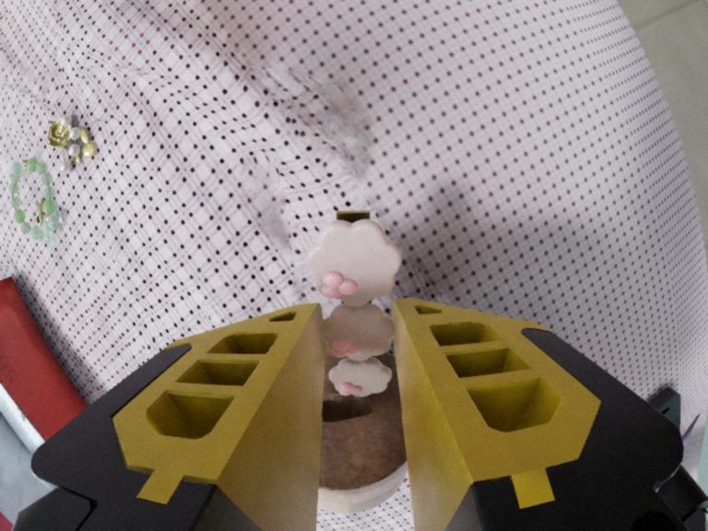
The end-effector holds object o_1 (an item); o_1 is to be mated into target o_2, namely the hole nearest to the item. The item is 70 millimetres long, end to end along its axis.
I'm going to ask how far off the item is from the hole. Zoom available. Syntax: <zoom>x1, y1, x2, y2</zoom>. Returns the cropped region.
<zoom>210, 230, 420, 440</zoom>
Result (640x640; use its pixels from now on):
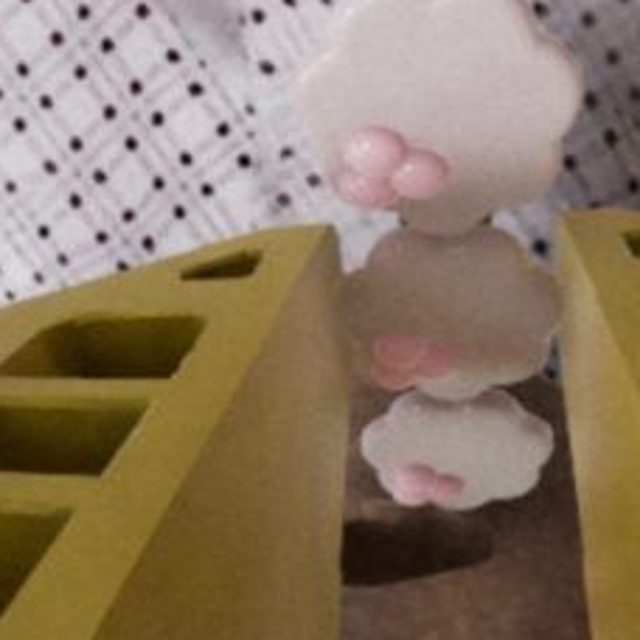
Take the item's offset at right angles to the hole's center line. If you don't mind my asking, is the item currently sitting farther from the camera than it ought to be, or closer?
farther
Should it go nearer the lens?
Yes
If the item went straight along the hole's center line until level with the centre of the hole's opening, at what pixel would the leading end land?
x=460, y=513
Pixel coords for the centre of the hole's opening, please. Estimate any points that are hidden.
x=393, y=542
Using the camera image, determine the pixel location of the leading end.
x=460, y=502
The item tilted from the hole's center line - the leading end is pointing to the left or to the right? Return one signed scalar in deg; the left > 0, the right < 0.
0
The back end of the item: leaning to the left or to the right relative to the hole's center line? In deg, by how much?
0°
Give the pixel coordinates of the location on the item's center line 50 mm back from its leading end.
x=445, y=184
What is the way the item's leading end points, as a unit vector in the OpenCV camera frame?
[0.04, 0.74, 0.67]
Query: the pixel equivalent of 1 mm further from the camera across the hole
8.1
